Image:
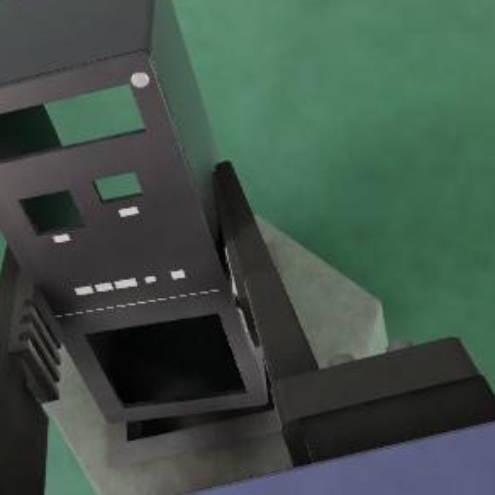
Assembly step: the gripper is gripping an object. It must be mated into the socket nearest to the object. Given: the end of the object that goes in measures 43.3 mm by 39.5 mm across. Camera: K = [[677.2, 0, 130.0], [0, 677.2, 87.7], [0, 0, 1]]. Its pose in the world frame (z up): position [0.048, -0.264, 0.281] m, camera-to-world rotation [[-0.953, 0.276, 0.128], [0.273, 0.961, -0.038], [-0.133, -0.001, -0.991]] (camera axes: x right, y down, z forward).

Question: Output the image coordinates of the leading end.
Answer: (185, 337)
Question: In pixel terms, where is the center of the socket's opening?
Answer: (199, 342)
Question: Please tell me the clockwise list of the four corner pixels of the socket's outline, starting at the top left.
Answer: (122, 293), (259, 259), (298, 404), (127, 441)
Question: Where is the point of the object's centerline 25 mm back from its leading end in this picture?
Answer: (159, 272)
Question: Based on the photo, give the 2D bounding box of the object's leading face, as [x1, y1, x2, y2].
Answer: [107, 263, 269, 424]
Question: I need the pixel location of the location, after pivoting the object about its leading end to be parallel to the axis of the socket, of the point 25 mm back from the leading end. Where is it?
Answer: (159, 274)
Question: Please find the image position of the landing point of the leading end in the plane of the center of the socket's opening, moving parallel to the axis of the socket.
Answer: (190, 348)
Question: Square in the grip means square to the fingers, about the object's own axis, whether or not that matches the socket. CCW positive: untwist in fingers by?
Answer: +7°
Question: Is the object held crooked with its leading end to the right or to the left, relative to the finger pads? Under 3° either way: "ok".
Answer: ok
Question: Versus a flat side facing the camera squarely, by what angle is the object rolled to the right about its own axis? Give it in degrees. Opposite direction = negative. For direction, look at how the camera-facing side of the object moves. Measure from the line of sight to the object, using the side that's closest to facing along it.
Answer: -18
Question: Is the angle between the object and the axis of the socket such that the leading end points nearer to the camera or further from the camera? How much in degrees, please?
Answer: 1° nearer
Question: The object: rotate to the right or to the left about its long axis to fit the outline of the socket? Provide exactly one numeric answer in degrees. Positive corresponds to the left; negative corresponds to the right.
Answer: -6
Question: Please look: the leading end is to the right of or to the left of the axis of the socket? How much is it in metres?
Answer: 0.0029 m left
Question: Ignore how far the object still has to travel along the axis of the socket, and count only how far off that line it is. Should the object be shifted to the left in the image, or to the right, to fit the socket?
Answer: It should be shifted to the right.
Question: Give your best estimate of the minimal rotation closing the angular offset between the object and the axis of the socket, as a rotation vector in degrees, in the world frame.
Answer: [-1, 0, 0]
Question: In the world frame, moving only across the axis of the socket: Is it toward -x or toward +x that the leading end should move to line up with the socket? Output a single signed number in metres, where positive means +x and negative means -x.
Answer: -0.0027
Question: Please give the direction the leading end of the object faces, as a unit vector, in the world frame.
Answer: [0.00, 0.85, -0.53]
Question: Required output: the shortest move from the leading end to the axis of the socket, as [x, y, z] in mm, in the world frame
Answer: [-2.7, -0.6, -1.0]
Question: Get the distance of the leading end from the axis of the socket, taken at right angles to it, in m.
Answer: 0.0029
